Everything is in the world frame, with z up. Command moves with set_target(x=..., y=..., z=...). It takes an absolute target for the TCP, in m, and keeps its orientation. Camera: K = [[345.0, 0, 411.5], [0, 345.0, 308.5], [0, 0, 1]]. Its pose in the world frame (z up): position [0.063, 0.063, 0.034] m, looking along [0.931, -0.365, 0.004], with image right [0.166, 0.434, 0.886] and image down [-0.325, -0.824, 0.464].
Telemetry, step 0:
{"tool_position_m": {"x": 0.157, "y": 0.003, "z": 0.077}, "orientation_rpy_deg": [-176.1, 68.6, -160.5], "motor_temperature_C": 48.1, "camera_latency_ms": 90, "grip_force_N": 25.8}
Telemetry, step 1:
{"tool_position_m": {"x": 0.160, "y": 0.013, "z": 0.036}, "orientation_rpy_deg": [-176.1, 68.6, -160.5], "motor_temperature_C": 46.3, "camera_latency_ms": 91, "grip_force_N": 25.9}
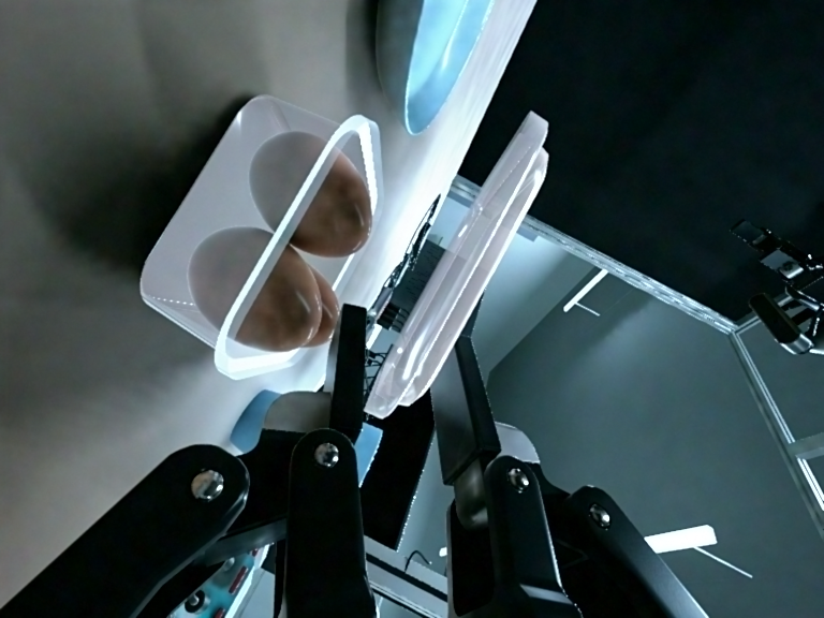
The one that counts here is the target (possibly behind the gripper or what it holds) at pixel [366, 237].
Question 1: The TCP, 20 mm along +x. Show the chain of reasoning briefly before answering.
Now at {"x": 0.160, "y": 0.013, "z": 0.036}
Move by {"x": 0.020, "y": 0.000, "z": 0.000}
x: 0.160 + 0.020 = 0.180
y: 0.013 + 0.000 = 0.013
z: 0.036 + 0.000 = 0.036
Answer: set_target(x=0.180, y=0.013, z=0.036)
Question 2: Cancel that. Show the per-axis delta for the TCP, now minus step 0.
{"x": 0.003, "y": 0.010, "z": -0.041}
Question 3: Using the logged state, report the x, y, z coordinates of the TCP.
{"x": 0.160, "y": 0.013, "z": 0.036}
